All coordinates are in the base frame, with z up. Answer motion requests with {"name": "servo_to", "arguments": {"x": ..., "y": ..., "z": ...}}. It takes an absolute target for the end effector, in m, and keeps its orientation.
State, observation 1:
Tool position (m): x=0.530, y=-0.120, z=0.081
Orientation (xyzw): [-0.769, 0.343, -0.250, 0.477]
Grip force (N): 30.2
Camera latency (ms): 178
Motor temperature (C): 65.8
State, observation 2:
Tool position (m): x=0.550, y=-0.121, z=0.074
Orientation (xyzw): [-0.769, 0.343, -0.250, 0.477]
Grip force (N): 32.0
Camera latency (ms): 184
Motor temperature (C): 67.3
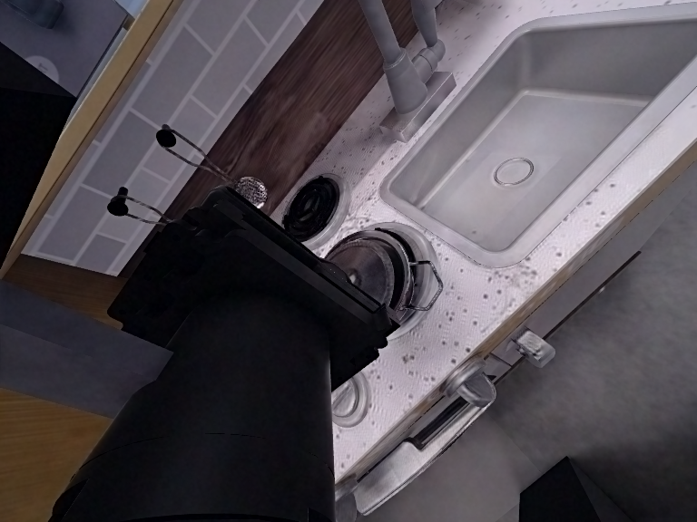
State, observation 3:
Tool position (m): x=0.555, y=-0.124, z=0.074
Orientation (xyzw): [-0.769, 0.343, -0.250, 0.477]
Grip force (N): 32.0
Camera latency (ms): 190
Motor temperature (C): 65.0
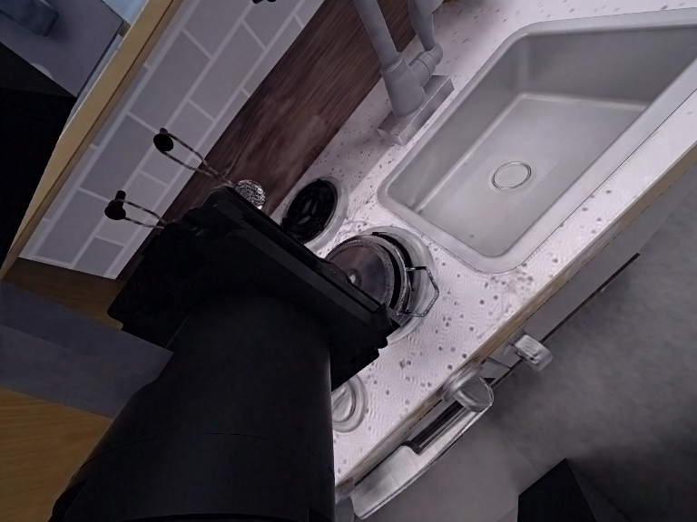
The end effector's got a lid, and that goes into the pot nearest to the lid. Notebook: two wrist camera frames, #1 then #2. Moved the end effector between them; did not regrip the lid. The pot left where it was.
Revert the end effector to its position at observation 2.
{"name": "servo_to", "arguments": {"x": 0.550, "y": -0.121, "z": 0.074}}
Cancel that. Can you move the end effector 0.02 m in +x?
{"name": "servo_to", "arguments": {"x": 0.575, "y": -0.124, "z": 0.074}}
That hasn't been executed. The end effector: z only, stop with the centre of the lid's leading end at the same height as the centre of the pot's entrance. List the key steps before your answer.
Now at x=0.555, y=-0.124, z=0.074
Move by x=0.000, y=0.000, z=-0.006
x: 0.555 + 0.000 = 0.555
y: -0.124 + 0.000 = -0.124
z: 0.074 - 0.006 = 0.068
So: {"name": "servo_to", "arguments": {"x": 0.555, "y": -0.124, "z": 0.068}}
